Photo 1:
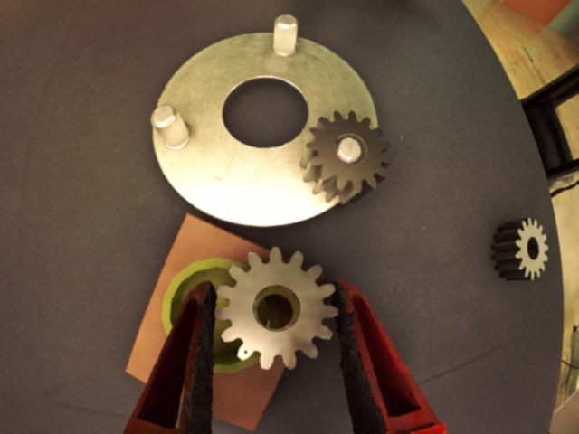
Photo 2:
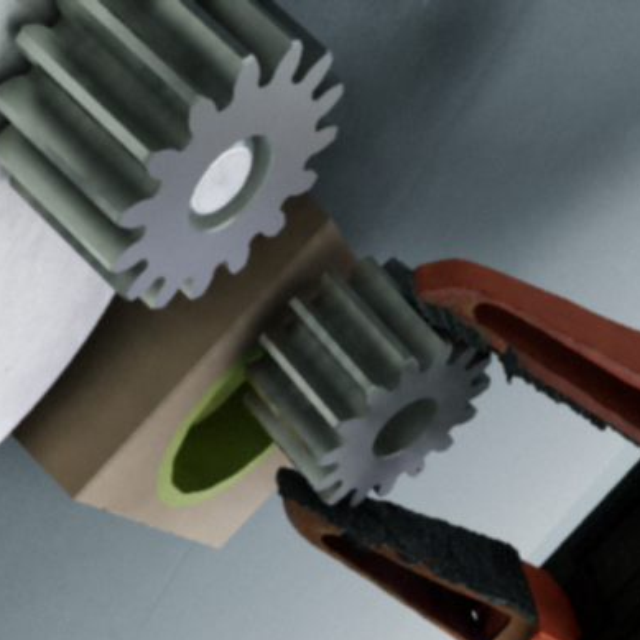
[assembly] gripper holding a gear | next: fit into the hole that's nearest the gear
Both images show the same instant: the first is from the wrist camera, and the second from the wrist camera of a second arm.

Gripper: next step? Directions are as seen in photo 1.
Swing the gear's tail end 12 degrees down in the image, pivoting on its leading end. Shift the gear 25 mm left and 4 mm down in the image. Then push it straight in.

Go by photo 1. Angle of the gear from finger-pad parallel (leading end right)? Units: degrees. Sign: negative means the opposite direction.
-1
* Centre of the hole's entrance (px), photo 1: (218, 317)
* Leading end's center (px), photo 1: (274, 311)
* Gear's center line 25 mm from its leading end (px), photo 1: (276, 308)
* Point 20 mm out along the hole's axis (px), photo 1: (208, 326)
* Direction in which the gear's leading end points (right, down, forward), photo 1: [-0.07, 0.38, 0.92]
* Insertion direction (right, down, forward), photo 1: [-0.08, 0.18, 0.98]
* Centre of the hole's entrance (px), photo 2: (252, 413)
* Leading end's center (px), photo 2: (329, 342)
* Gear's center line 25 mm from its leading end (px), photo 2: (405, 428)
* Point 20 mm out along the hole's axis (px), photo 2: (317, 477)
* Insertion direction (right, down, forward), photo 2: [-0.68, -0.70, 0.20]
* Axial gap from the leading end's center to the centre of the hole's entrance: 7 mm
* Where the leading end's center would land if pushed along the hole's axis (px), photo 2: (306, 320)
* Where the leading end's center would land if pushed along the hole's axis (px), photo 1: (274, 309)
